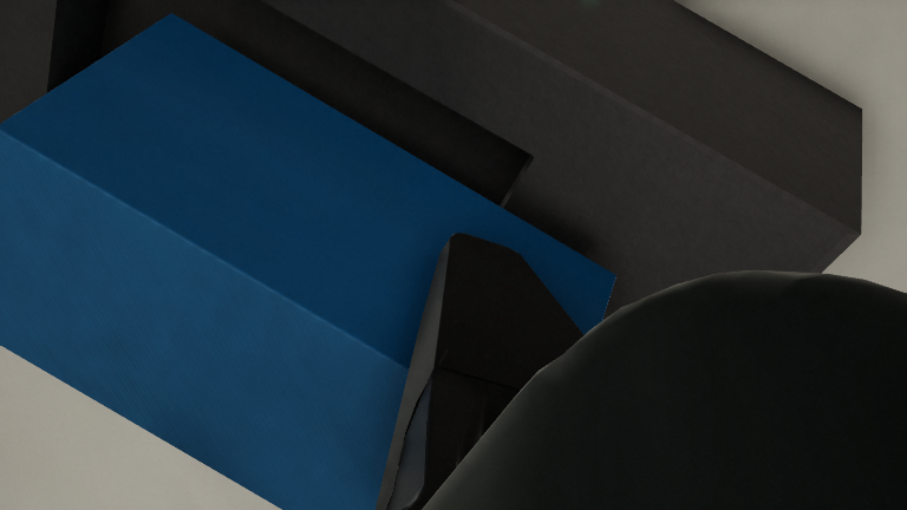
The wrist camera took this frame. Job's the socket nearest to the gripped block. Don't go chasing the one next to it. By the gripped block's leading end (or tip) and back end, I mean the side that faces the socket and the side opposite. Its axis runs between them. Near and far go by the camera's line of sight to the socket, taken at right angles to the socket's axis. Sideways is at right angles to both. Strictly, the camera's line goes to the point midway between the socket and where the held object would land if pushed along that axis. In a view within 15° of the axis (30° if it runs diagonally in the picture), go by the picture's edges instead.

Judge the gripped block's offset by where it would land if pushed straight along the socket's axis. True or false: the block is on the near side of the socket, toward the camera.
False
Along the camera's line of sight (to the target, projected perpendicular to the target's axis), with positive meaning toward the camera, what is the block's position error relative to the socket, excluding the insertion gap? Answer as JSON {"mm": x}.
{"mm": -2}
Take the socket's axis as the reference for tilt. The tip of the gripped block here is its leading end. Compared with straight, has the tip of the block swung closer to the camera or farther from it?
farther
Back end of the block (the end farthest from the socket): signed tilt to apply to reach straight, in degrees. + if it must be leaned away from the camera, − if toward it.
3°
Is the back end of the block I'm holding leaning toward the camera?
Yes.
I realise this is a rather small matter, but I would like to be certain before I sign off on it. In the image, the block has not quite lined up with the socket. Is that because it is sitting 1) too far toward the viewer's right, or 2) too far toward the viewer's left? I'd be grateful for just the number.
1
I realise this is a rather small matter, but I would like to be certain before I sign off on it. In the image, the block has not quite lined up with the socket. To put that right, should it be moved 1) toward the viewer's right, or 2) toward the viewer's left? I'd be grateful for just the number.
2
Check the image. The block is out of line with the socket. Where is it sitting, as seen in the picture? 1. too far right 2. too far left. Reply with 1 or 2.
1
